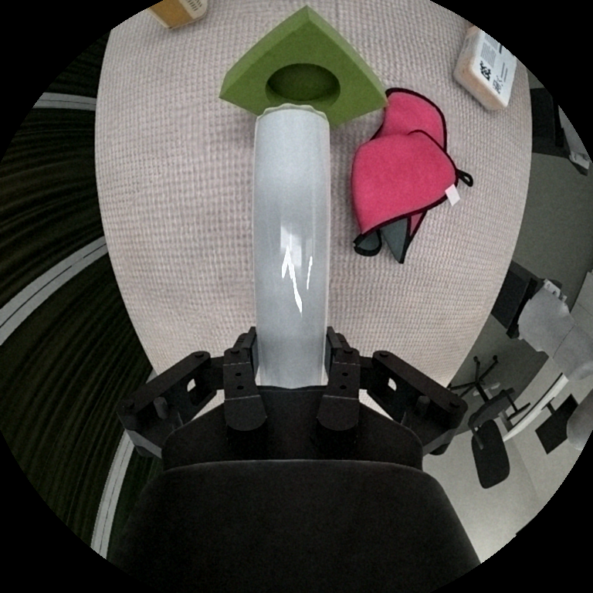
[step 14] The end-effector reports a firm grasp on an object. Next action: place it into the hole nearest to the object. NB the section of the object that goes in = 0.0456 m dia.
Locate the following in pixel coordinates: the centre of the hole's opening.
[302, 91]
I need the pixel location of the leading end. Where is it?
[292, 121]
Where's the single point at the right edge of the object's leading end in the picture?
[328, 122]
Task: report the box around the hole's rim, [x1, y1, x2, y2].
[265, 63, 340, 114]
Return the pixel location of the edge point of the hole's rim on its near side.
[303, 63]
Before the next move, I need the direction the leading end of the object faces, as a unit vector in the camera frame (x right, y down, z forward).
[0.00, -0.97, -0.26]
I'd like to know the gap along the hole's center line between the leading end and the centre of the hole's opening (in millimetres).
30 mm
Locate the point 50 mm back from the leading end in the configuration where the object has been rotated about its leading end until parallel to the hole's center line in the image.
[292, 186]
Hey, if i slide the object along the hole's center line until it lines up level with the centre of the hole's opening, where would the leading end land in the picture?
[292, 93]
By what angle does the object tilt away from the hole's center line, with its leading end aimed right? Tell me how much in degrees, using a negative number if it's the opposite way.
+1.0
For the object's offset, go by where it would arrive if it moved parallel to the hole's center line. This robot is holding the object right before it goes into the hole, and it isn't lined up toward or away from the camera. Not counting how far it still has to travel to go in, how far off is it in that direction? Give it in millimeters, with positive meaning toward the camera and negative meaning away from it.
-2 mm
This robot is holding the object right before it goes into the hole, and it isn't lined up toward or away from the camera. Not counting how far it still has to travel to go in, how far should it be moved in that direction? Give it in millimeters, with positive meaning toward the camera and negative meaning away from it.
+2 mm
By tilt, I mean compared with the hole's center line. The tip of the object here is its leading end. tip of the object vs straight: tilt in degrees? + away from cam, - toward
-13.6°
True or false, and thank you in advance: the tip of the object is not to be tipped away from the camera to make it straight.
False
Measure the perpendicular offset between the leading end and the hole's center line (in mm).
8 mm
